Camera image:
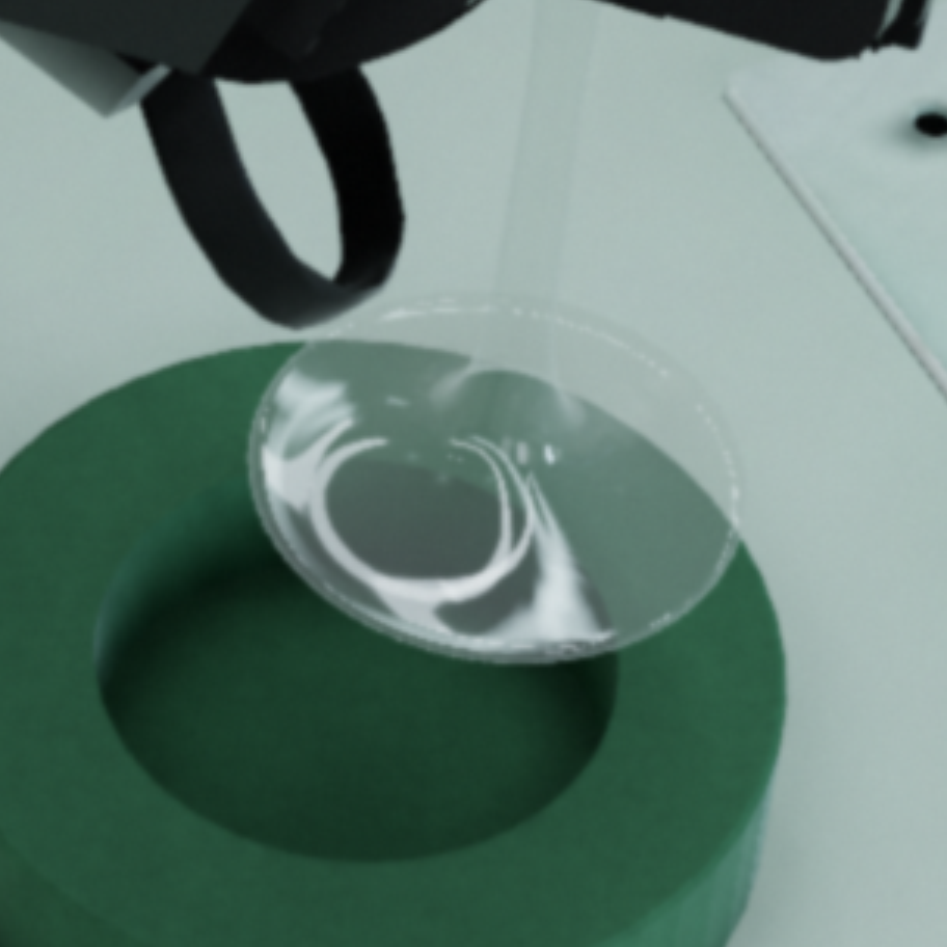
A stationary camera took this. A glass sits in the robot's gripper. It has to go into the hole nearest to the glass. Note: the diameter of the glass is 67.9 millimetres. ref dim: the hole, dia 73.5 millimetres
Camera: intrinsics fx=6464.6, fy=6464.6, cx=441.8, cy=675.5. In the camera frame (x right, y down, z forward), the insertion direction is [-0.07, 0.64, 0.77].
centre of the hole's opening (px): [357, 655]
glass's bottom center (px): [497, 481]
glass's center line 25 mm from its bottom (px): [517, 351]
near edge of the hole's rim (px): [334, 860]
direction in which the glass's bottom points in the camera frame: [-0.10, 0.67, 0.73]
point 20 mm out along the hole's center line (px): [365, 561]
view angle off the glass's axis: 44°
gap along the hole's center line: 37.0 mm
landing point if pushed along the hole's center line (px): [477, 656]
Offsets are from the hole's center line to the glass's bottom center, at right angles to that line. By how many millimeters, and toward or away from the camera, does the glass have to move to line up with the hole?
2.0 mm toward the camera.
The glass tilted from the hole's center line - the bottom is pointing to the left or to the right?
left
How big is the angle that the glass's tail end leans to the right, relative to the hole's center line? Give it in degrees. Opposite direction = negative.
+2
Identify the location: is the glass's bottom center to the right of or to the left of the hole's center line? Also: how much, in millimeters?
16.7 mm right
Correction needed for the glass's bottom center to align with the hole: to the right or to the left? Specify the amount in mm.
16.7 mm left
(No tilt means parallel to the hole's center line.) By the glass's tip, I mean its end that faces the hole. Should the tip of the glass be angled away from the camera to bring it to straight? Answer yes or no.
yes
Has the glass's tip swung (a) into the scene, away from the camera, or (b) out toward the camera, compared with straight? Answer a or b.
b
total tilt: 3°
